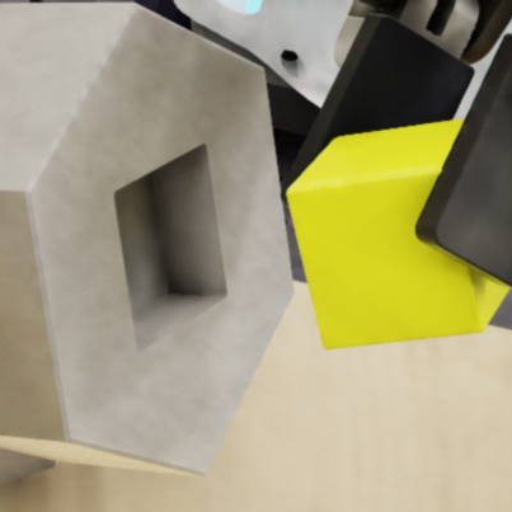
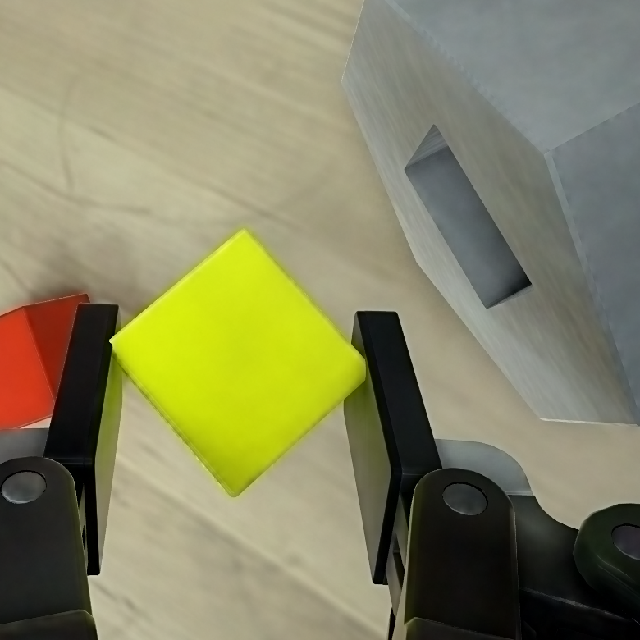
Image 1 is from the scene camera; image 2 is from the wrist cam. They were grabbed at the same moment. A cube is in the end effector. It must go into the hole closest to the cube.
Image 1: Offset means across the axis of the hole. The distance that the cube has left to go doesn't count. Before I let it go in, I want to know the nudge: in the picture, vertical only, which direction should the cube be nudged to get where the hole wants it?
Down
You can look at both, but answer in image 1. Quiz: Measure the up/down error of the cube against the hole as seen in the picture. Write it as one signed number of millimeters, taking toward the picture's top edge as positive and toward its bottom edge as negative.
+2.1 mm
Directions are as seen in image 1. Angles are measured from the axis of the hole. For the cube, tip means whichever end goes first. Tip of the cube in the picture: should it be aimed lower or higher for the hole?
higher
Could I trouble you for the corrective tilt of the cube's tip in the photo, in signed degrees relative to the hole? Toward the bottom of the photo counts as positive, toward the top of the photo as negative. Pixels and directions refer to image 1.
-9.5°
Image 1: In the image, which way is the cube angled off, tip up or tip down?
Tip down
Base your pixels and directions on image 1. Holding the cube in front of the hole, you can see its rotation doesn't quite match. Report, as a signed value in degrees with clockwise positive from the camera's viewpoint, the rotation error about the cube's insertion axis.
-2.1 degrees
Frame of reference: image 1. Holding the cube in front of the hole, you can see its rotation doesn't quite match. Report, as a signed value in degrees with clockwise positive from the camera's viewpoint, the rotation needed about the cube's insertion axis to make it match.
+2.1 degrees
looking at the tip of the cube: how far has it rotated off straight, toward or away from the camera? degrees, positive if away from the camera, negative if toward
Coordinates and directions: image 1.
-10.2°
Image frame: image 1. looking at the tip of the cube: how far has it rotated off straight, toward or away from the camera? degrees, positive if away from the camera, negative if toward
-10.2°
